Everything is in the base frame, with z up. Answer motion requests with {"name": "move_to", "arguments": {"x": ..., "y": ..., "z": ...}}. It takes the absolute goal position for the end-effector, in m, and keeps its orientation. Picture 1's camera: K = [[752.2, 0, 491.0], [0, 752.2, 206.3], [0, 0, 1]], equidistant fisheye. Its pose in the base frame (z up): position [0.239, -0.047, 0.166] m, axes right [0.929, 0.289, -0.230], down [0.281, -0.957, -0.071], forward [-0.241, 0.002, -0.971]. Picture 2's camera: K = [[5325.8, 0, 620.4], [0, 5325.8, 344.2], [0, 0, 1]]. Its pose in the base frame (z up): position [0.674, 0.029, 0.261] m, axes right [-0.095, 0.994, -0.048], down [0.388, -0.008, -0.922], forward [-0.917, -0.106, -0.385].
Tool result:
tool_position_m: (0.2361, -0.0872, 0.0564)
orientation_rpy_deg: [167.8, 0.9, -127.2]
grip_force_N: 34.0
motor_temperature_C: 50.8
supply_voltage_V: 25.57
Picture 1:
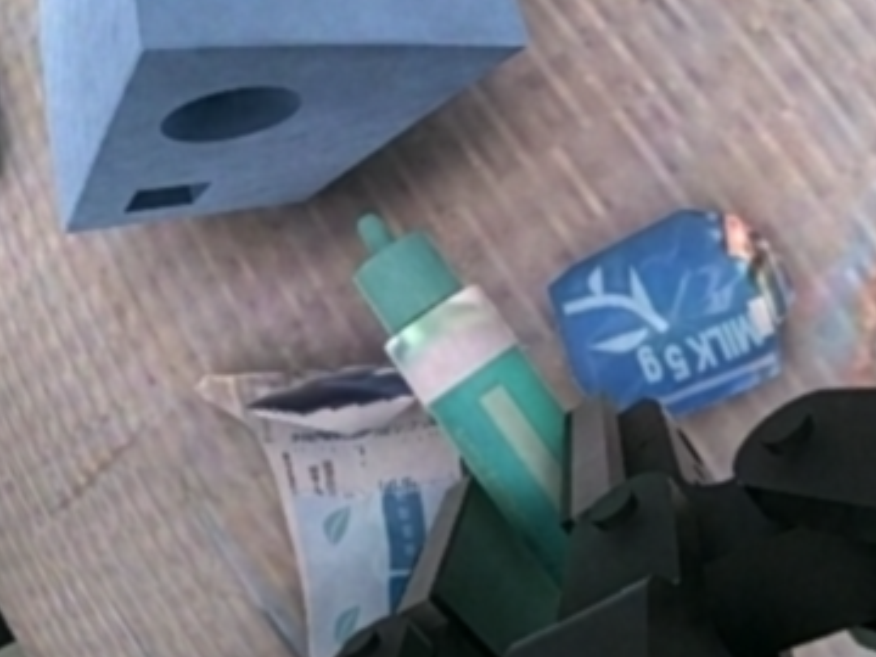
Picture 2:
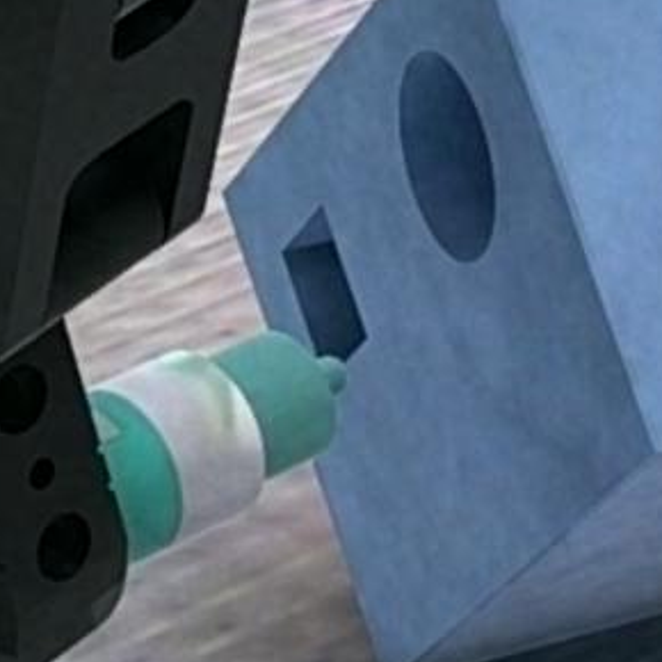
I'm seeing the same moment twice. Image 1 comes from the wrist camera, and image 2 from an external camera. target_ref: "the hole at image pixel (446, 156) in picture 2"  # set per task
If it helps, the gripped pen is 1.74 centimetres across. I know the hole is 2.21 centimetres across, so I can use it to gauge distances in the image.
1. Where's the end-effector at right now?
(0.2361, -0.0872, 0.0564)

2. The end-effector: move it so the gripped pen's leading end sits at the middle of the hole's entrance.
{"name": "move_to", "arguments": {"x": 0.2170, "y": -0.0782, "z": 0.0717}}

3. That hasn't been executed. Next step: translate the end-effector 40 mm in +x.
{"name": "move_to", "arguments": {"x": 0.2761, "y": -0.0872, "z": 0.0564}}
